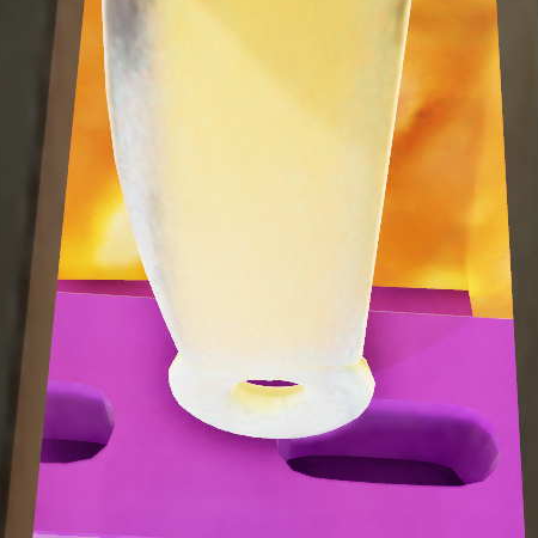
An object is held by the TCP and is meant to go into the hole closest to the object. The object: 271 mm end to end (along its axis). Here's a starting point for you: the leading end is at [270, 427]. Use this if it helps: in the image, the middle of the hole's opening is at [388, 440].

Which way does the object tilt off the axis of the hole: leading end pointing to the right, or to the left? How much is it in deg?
2.4° right
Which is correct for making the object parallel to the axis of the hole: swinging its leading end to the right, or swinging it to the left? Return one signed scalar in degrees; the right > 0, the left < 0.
-2.4
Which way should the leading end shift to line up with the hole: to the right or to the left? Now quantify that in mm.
14 mm right
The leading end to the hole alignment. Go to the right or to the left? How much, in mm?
14 mm right
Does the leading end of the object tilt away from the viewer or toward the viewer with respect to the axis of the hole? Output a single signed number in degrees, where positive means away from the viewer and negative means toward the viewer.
-8.0
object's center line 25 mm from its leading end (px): [272, 314]
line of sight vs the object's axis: 25.6°
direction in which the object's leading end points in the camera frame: [-0.02, 0.63, 0.77]
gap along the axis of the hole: 3 mm
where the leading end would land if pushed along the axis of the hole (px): [270, 435]
